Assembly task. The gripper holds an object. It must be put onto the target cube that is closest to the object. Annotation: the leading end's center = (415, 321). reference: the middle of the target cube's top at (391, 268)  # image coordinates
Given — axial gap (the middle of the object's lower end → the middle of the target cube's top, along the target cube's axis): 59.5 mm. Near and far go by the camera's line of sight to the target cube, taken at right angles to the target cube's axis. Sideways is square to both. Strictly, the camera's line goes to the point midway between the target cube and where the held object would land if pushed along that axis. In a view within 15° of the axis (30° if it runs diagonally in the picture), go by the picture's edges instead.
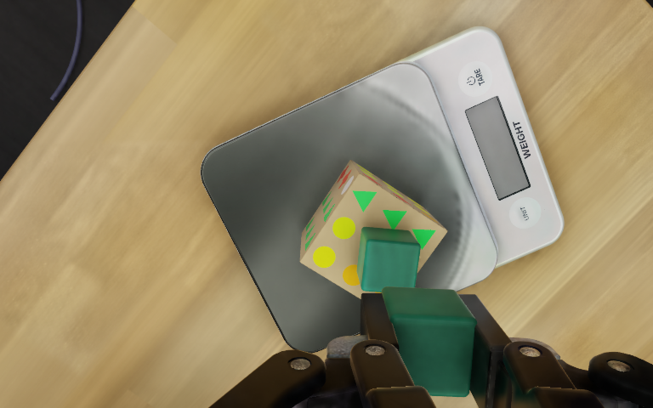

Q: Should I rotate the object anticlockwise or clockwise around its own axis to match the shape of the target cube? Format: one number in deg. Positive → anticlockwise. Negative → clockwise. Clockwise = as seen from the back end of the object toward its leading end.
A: -2.8
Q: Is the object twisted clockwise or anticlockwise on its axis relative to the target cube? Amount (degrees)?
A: Anticlockwise, 2.8°
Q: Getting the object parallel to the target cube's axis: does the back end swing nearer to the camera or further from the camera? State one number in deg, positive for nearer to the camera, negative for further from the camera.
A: -1.9
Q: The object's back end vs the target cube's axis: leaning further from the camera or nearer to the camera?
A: Nearer
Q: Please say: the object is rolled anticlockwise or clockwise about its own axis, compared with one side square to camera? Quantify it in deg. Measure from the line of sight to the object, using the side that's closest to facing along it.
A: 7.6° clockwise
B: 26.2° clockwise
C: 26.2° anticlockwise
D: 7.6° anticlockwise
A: B
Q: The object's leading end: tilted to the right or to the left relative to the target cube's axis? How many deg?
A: Right, 0.9°
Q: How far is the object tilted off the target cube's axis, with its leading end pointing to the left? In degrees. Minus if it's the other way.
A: -0.9
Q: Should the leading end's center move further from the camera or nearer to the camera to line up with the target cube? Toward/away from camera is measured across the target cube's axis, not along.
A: Further
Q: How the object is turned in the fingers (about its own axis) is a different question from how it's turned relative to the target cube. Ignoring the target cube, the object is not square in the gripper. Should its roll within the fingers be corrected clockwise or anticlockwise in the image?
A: Anticlockwise
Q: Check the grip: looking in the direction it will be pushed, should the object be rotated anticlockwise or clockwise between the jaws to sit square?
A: It should be rotated anticlockwise between the jaws.
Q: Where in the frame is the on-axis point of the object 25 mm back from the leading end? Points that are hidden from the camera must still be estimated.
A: (431, 357)
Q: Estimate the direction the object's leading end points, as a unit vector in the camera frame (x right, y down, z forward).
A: [0.00, -0.19, 0.98]
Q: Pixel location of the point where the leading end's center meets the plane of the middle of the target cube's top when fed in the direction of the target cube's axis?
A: (388, 263)
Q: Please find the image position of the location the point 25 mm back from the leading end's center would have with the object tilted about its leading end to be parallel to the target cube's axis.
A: (433, 359)
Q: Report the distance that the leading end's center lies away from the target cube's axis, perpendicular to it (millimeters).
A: 2.7 mm
